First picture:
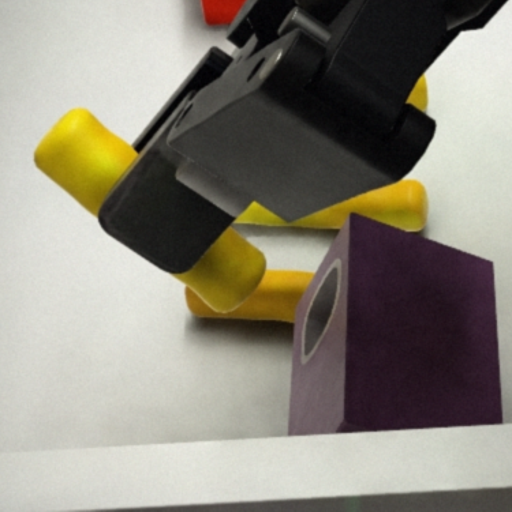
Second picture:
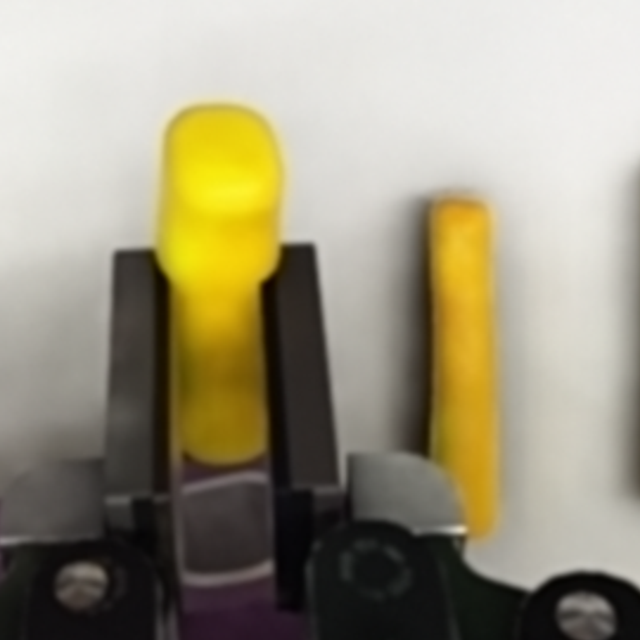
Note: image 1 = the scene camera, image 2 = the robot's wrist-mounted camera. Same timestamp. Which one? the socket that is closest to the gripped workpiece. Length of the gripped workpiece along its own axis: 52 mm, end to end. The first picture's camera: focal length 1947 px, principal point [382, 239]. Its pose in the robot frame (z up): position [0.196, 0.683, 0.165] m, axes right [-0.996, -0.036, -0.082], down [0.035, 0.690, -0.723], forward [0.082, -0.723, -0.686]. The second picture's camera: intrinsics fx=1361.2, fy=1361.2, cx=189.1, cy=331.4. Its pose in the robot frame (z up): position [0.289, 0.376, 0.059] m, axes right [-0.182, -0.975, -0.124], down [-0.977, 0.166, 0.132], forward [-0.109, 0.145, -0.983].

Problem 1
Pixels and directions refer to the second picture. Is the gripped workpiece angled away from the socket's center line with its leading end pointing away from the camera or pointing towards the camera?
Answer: away
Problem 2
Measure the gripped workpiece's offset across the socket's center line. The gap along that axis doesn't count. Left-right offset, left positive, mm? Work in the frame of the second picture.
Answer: -2.9 mm
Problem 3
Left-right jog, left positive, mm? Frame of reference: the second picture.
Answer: 2.9 mm
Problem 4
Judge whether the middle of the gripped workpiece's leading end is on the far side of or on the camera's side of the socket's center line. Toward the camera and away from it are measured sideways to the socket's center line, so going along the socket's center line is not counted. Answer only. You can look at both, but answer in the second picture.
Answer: far side
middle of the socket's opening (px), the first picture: [320, 311]
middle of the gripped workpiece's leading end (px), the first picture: [249, 290]
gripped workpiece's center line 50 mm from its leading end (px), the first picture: [60, 137]
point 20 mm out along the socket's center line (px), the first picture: [230, 280]
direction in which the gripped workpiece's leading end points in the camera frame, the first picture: [0.74, 0.62, 0.27]
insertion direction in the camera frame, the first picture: [0.91, 0.32, 0.26]
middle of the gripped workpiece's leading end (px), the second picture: [220, 427]
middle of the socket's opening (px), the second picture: [225, 525]
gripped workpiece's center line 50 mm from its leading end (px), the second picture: [222, 153]
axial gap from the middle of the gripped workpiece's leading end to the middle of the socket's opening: 14.7 mm
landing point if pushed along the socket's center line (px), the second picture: [242, 507]
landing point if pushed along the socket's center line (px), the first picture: [315, 312]
